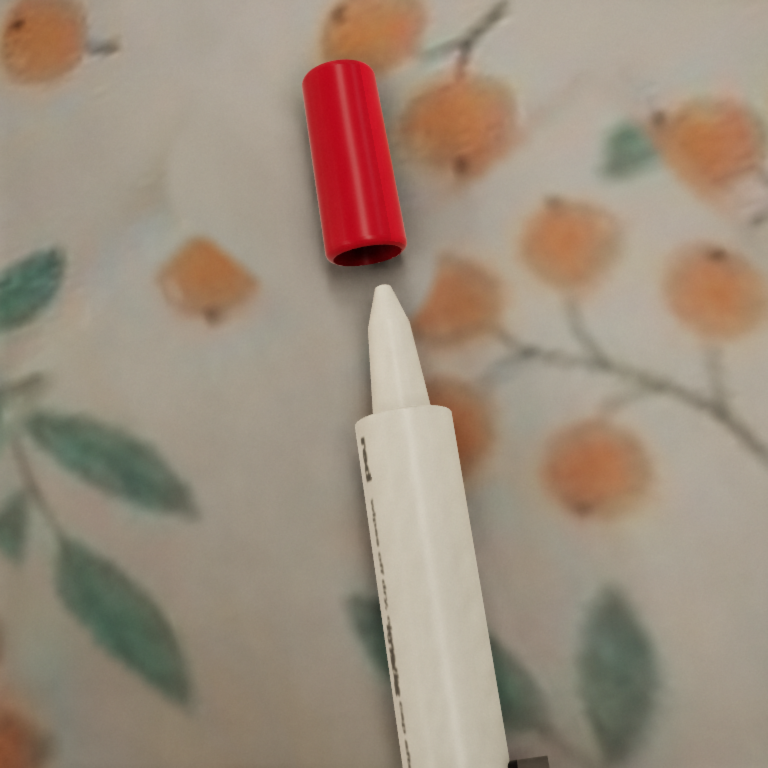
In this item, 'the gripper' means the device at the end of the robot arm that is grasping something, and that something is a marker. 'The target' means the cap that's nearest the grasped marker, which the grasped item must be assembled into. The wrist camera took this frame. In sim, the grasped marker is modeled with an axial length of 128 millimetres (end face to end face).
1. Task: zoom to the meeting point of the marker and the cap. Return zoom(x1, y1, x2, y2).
zoom(240, 200, 480, 440)
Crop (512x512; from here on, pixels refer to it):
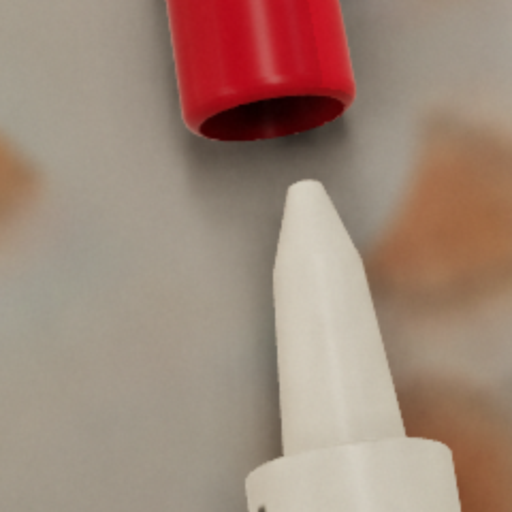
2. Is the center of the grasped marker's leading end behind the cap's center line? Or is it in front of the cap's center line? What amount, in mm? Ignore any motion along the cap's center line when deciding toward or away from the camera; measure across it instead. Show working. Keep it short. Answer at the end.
Leading end at (304, 185), cap at (271, 118)
Gap along the axis ≈ 7.7 mm
Pushed straight in, it lands at (290, 102)
Its miss has a component of 12.4 px toward the viewer
Scale that way ≈ 2.95 px/mm
Offset = 12.4 / 2.95 = 4.2 mm
So: In front, 4.2 mm
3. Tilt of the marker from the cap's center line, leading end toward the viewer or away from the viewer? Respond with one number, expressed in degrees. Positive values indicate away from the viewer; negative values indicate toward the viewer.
8
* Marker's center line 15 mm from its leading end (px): (329, 343)
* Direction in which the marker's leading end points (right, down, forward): [-0.14, -0.95, 0.26]
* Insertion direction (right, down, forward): [-0.16, -0.98, 0.12]
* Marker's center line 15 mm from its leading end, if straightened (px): (332, 348)
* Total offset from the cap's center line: 4.6 mm
